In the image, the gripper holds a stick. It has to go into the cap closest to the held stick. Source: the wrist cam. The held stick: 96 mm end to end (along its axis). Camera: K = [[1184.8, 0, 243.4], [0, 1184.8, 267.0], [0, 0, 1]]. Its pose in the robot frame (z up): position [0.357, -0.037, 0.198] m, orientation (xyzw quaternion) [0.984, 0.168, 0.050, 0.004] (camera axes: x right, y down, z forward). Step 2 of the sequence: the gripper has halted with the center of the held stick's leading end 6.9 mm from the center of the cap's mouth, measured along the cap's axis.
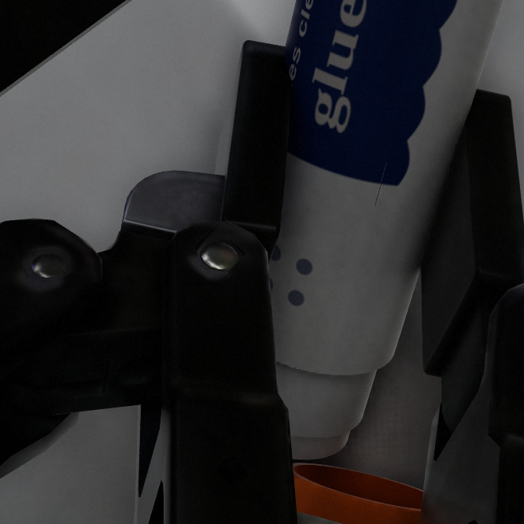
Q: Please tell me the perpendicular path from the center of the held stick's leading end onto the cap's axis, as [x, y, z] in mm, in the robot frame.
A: [14.7, 1.7, 4.4]
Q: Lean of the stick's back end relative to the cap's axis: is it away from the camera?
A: No
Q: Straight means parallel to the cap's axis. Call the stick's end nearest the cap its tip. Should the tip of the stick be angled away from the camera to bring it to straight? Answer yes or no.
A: no
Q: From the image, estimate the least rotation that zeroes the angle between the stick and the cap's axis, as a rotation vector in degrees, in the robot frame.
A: [-25, -3, -2]
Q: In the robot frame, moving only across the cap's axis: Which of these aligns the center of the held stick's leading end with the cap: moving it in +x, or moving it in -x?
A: +x
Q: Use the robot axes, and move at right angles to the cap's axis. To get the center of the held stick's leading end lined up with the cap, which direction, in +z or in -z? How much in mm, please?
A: +z, 4.4 mm
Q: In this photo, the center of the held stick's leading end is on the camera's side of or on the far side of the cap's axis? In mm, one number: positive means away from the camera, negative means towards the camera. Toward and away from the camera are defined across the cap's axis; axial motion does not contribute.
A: +1.3
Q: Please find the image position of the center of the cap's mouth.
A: (368, 486)
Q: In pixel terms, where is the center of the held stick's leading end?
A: (284, 419)
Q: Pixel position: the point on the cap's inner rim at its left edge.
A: (293, 467)
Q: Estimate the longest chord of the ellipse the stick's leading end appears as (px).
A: 131 px
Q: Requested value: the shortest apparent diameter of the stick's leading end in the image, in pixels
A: 70 px
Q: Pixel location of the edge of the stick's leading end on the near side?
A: (272, 454)
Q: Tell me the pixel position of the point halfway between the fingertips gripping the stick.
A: (359, 115)
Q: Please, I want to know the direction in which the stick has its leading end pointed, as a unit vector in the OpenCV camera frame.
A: [-0.21, 0.88, 0.43]
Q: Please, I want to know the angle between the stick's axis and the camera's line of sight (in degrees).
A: 58°
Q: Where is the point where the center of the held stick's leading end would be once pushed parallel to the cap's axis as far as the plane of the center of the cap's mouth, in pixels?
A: (274, 461)
